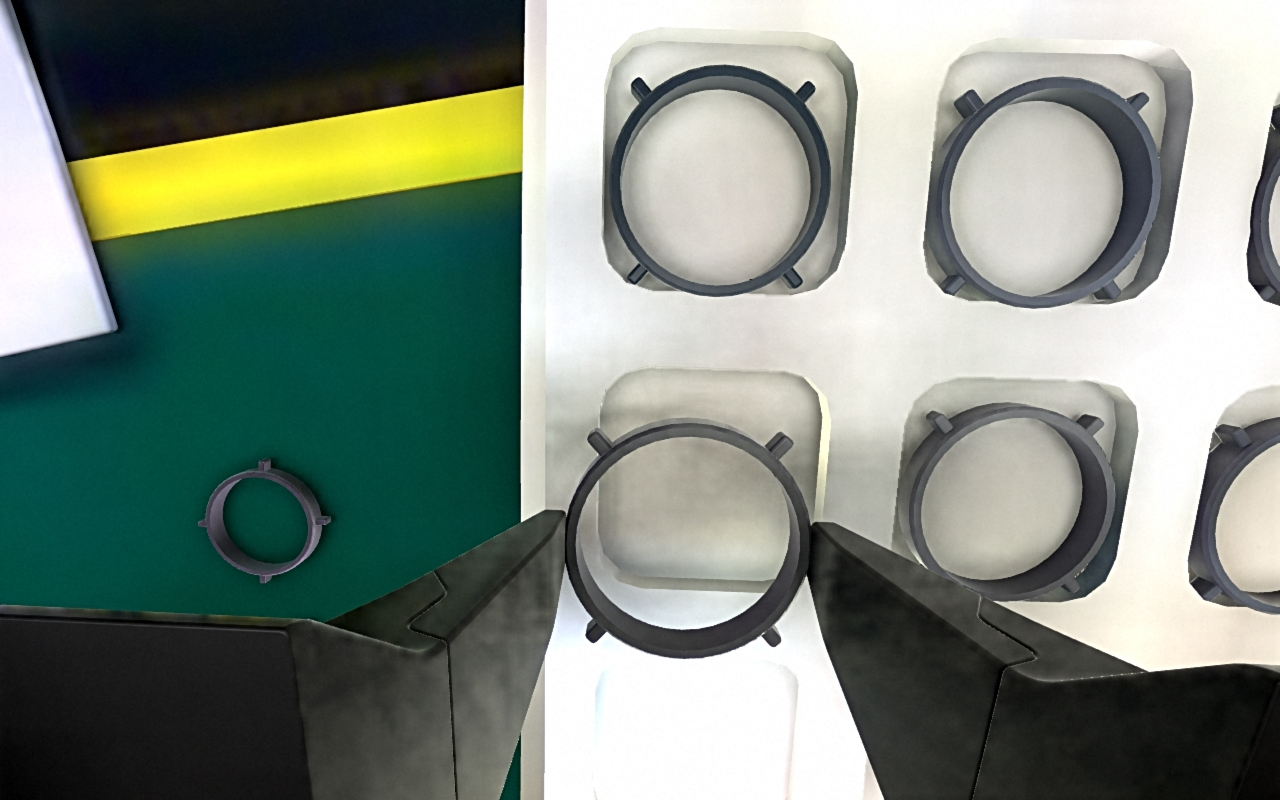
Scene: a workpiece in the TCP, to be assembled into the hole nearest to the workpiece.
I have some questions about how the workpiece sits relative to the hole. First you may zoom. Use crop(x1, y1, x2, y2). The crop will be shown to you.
crop(570, 200, 1170, 800)
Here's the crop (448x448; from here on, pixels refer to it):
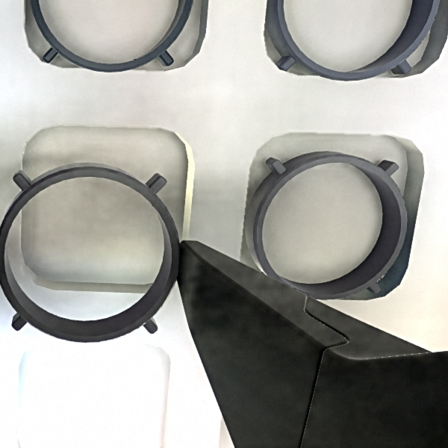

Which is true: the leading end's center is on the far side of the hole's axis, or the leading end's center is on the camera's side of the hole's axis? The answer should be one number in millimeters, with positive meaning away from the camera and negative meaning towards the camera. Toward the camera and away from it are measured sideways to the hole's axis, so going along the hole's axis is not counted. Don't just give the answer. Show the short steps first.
Leading end at (85, 247), hole at (105, 211)
Gap along the axis ≈ 18.0 mm
Pushed straight in, it lands at (81, 225)
Its miss has a component of 7.7 px away from the camera
Scale that way ≈ 3.15 px/mm
Offset = 7.7 / 3.15 = 2.4 mm
Answer: 2.4

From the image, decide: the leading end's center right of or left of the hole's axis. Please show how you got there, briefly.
Leading end at (85, 247), hole at (105, 211)
Gap along the axis ≈ 18.0 mm
Pushed straight in, it lands at (81, 225)
Its miss has a component of 26.6 px left
Scale that way ≈ 3.28 px/mm
Offset = 26.6 / 3.28 = 8.1 mm
Answer: Left

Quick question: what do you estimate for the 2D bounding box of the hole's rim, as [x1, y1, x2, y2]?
[17, 121, 198, 295]

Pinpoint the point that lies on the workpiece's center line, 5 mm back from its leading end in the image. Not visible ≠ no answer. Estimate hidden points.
(87, 255)

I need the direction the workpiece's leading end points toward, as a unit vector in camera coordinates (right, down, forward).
[0.00, -0.14, 0.99]

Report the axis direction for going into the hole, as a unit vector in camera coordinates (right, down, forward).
[0.01, -0.15, 0.99]

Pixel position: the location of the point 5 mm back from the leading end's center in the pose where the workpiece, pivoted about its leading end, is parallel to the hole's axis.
(87, 255)

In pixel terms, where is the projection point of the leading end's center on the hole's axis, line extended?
(112, 231)

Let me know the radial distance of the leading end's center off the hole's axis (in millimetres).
8.5
